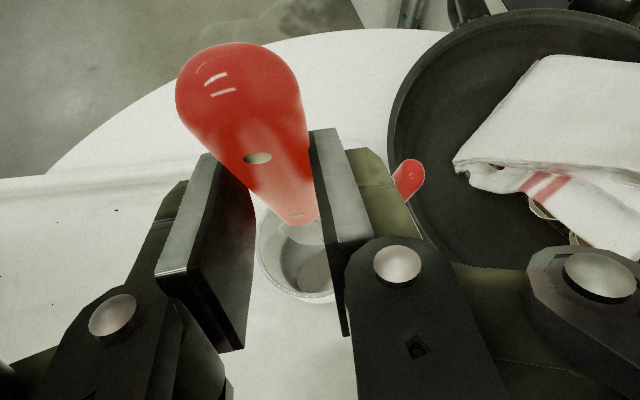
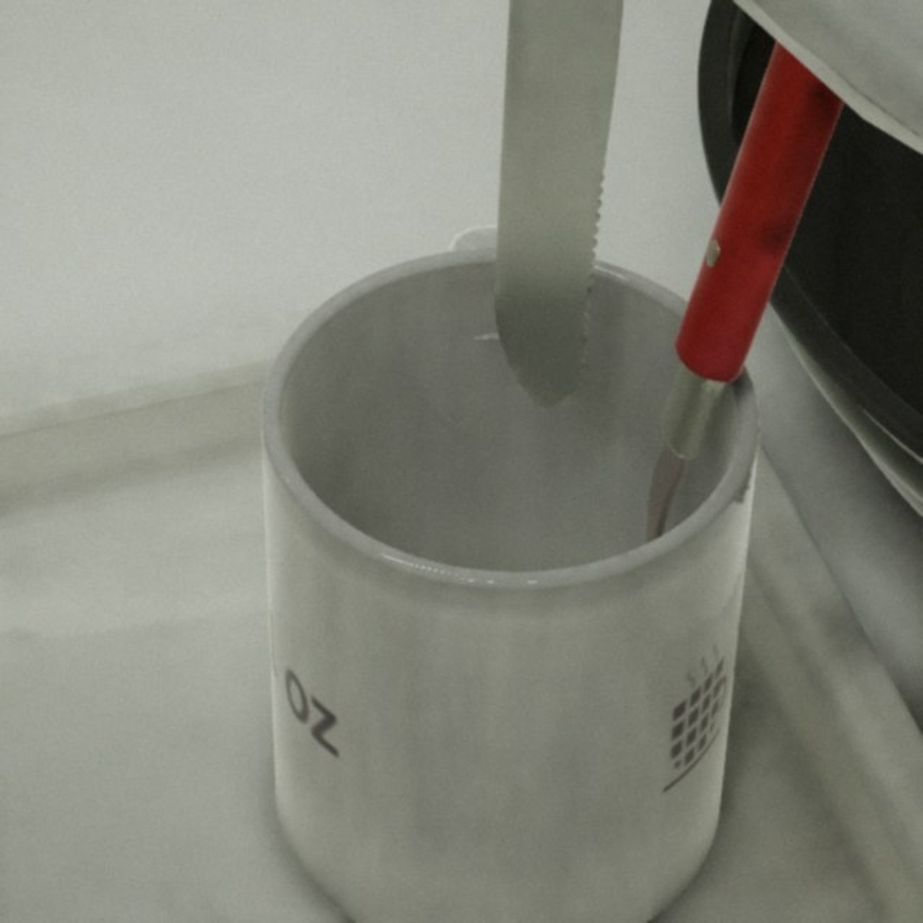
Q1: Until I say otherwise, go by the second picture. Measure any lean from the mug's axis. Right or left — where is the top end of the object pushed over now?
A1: It is pushed over to the right.
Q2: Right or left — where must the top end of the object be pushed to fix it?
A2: It must be pushed to the left.
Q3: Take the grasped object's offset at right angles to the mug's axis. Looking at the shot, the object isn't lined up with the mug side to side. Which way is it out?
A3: Right
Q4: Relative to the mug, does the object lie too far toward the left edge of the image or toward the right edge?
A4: It lies too far toward the right edge.
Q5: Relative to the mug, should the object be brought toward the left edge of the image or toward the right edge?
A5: It should be brought toward the left edge.
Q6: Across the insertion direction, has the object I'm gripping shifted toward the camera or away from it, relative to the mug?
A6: It has shifted toward the camera.
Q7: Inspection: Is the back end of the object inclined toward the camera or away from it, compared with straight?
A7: The back end is inclined 5° toward the camera.
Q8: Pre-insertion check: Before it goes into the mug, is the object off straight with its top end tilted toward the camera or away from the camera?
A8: Its top end is tilted 5° toward the camera.
